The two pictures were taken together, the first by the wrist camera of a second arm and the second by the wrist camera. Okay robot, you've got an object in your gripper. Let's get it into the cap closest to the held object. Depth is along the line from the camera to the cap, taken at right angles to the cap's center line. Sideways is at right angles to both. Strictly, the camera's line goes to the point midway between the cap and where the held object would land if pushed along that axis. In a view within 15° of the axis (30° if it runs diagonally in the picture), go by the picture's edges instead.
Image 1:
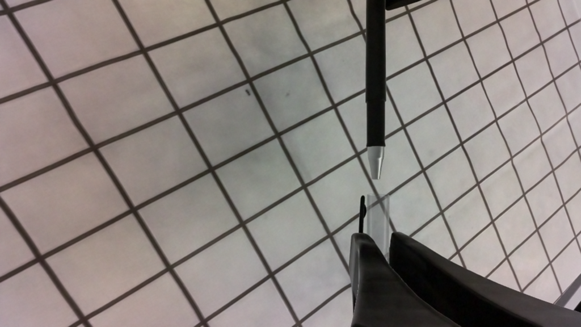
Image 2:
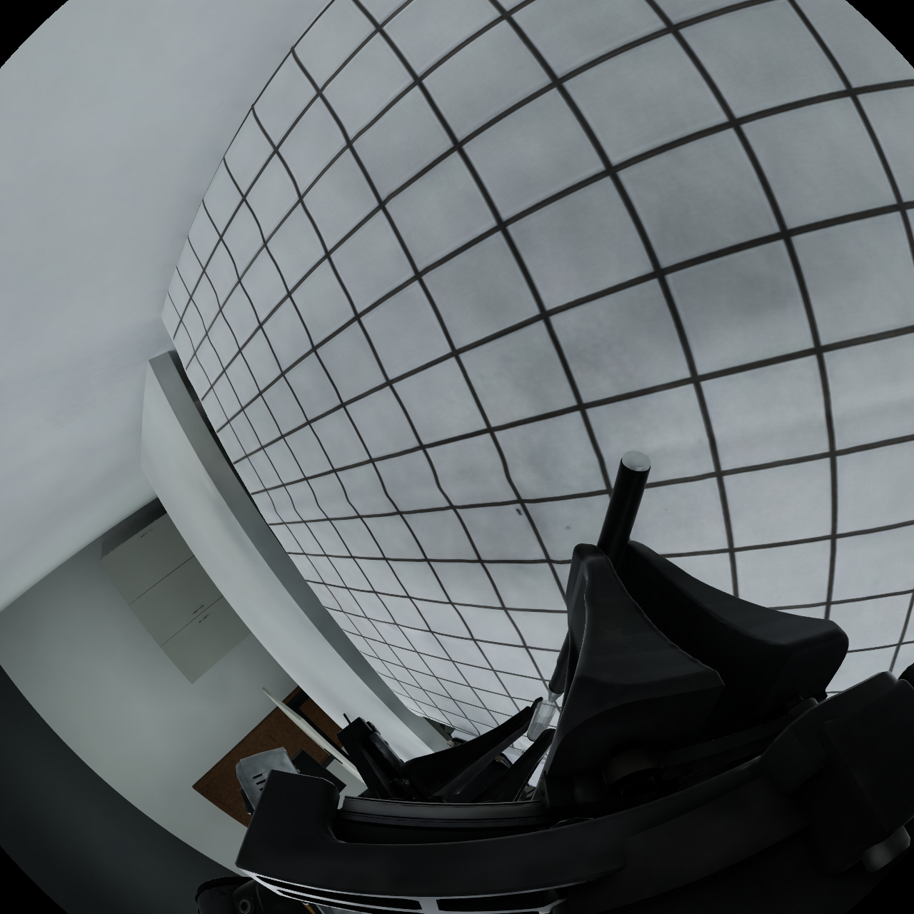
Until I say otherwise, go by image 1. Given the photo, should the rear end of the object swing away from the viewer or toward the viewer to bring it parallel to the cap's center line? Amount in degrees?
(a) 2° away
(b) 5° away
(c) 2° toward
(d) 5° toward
c
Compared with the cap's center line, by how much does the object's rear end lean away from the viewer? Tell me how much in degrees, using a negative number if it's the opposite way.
2
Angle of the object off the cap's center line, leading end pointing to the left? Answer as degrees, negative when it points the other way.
-1
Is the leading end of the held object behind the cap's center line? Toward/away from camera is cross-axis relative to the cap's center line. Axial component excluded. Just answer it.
Yes
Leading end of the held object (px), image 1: (375, 179)
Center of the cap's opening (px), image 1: (378, 194)
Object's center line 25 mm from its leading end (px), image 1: (375, 126)
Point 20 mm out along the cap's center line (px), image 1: (378, 151)
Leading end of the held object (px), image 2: (551, 699)
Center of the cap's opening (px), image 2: (546, 708)
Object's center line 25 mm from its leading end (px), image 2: (562, 676)
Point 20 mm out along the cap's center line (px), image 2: (552, 692)
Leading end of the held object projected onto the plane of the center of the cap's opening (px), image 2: (549, 704)
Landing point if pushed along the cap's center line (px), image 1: (375, 194)
